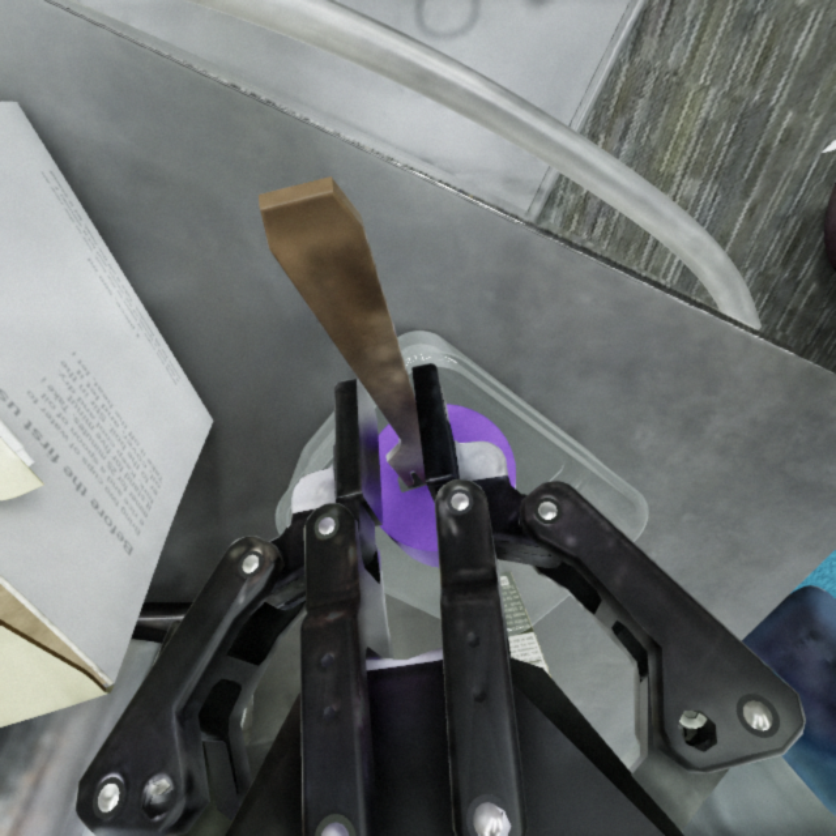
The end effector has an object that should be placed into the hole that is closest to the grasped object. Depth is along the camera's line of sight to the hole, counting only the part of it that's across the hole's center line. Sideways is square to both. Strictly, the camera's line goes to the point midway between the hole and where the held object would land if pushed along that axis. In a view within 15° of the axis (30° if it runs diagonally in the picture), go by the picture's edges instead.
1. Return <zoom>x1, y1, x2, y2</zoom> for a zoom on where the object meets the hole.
<zoom>300, 340, 510, 550</zoom>
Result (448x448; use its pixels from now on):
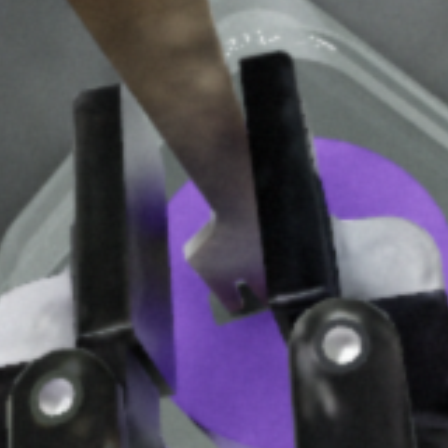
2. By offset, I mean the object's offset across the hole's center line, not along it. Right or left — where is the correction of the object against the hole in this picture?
Right
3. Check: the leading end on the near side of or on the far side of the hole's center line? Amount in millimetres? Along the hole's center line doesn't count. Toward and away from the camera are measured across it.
Near side, 3.5 mm
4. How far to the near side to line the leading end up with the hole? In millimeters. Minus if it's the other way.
-3.5
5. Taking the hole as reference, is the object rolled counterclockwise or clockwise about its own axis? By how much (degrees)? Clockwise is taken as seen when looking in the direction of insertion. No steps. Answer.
Clockwise, 7 degrees
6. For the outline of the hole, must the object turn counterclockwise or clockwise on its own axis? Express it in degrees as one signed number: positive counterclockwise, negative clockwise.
7
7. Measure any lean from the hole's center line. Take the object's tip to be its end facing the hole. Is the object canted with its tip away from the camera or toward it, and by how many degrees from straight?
Tip away from the camera, 6°
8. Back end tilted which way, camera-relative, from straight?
Toward the camera.
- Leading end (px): (287, 294)
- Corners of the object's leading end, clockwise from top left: (226, 298), (345, 276), (348, 290), (228, 312)
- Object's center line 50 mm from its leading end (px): (252, 224)
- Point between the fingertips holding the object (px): (194, 109)
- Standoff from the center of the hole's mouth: 4.5 mm
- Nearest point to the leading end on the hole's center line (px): (290, 275)
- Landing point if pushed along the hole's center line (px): (290, 301)
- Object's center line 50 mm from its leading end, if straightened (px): (243, 195)
